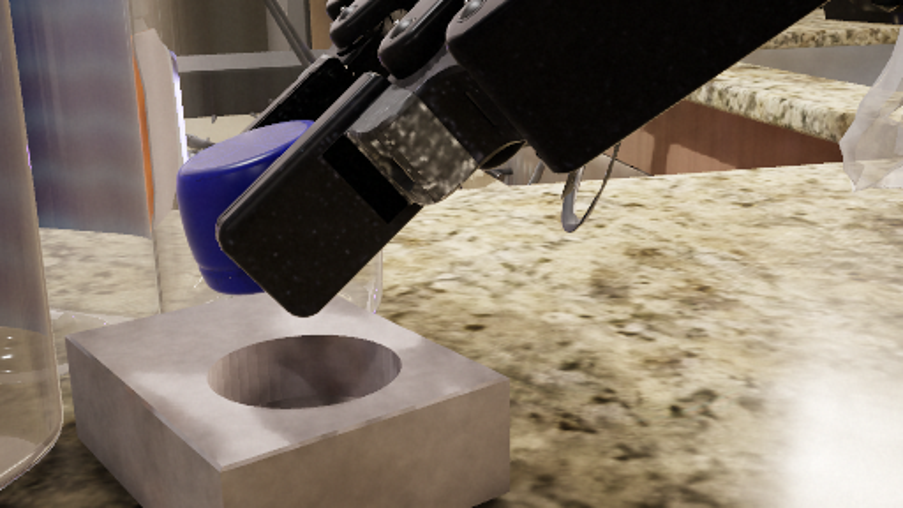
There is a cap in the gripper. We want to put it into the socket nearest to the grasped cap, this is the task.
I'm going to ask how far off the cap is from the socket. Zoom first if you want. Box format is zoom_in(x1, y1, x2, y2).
zoom_in(80, 18, 570, 508)
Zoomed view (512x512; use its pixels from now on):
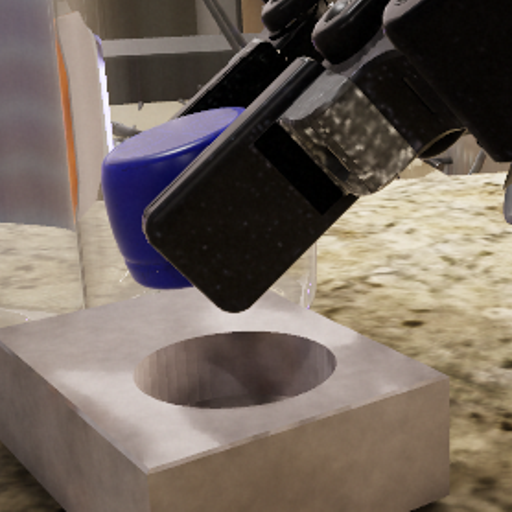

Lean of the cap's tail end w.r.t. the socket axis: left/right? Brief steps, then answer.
Leading end at (218, 252)
20 mm back along its center line: (178, 147)
If it were straight, that would be at (211, 139)
The difference has a component of 33.4 px left
At about 6.0 px/mm, that's 33.4 / 6.0 = 5.6 mm
Its tail end leans asin(5.6 / 20) = 16° that way, so its leading end points right
Answer: left

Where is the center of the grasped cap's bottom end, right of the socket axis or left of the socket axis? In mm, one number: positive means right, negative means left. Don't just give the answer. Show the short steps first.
Leading end at (218, 252), socket at (235, 366)
Gap along the axis ≈ 21.8 mm
Pushed straight in, it lands at (226, 368)
Its miss has a component of 9.8 px left
Scale that way ≈ 5.59 px/mm
Offset = 9.8 / 5.59 = 1.8 mm
Answer: -1.8

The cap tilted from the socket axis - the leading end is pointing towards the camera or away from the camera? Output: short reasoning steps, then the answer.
If it were straight, the cap would be seen about 74° from end-on
It's seen about 72° from end-on
Its tail end leans 74 - 72 = 2° towards the camera, so its leading end points away from the camera
Answer: away

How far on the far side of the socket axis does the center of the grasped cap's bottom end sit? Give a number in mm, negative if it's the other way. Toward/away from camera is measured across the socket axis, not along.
-0.7

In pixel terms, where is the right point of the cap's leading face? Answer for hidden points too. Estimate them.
(301, 225)

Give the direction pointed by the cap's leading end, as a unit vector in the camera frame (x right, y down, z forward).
[0.28, 0.89, 0.35]

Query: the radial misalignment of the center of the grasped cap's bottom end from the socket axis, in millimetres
1.9 mm
